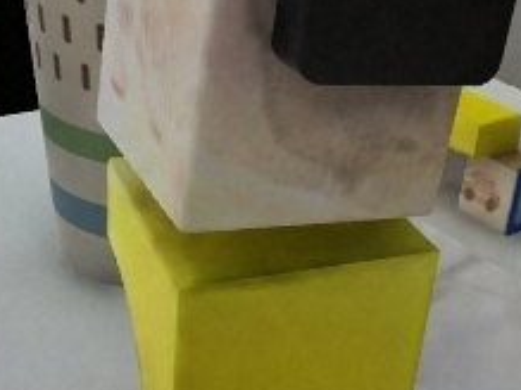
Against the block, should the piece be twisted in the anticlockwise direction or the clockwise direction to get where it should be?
clockwise
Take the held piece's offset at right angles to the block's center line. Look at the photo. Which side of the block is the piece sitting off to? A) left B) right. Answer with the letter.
A
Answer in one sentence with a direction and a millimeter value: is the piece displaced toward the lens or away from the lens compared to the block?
It is displaced 1 mm toward the lens.
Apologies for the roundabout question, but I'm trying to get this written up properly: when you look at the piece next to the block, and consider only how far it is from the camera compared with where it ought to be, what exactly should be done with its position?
Move it farther from the camera
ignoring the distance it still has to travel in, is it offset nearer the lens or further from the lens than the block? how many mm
nearer the lens, 1 mm
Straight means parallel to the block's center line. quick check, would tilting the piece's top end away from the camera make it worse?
yes
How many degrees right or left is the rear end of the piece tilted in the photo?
4° right.
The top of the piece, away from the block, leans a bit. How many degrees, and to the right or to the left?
4° to the right
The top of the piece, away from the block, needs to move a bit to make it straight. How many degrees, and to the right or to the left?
4° to the left
